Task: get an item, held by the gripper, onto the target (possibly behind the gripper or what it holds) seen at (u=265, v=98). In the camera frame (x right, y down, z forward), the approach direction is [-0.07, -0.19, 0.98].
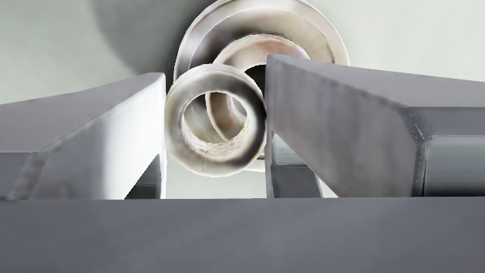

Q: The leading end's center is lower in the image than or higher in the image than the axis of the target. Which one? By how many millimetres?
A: 1.7 mm lower
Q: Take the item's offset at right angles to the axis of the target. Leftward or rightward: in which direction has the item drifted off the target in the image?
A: Leftward
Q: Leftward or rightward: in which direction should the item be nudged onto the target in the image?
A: Rightward
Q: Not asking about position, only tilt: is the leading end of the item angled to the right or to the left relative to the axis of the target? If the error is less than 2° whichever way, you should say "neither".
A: neither
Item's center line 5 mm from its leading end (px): (215, 120)
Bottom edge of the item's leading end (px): (216, 162)
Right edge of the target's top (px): (325, 97)
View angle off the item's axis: 13°
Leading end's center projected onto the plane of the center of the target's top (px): (215, 110)
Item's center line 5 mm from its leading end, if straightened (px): (215, 120)
